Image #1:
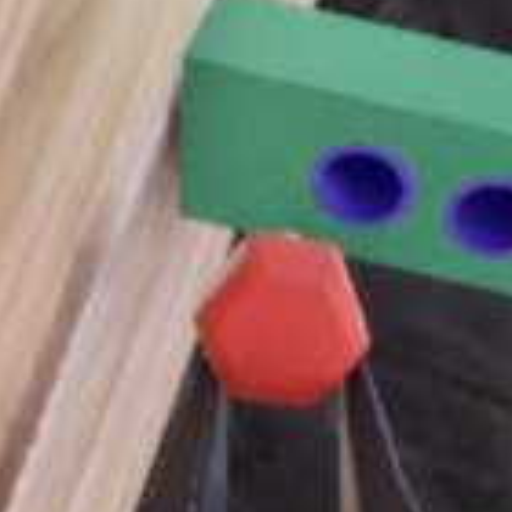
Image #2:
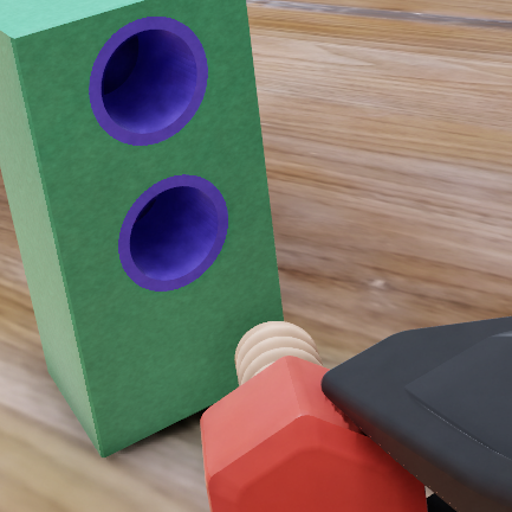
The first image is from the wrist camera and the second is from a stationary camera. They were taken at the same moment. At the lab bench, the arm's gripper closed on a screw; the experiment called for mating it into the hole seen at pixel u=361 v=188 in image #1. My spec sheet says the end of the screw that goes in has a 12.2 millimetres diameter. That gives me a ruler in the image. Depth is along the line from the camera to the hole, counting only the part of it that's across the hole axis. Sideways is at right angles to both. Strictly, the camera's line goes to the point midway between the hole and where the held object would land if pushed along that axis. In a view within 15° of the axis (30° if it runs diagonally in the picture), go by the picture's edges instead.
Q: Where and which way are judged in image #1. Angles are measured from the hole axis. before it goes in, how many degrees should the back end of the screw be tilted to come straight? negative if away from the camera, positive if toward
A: -27°
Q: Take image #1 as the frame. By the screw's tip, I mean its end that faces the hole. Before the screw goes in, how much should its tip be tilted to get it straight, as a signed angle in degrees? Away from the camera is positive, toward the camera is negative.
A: -27°
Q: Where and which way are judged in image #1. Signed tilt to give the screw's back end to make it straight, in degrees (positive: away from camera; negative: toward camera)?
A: +27°
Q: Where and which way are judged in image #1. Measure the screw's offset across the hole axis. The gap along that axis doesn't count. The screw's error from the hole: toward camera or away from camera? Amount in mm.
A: Away from camera, 3.7 mm.
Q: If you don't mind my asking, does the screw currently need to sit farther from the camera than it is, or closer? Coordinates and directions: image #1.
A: closer
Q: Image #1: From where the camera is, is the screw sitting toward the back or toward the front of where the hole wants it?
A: back
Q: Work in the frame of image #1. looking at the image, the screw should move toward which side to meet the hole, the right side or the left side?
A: the right side
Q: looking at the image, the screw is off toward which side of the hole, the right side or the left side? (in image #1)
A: the left side
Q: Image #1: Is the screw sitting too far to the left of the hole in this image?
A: Yes
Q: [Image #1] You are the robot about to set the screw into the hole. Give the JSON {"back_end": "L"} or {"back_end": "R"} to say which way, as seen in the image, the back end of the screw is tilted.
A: {"back_end": "R"}
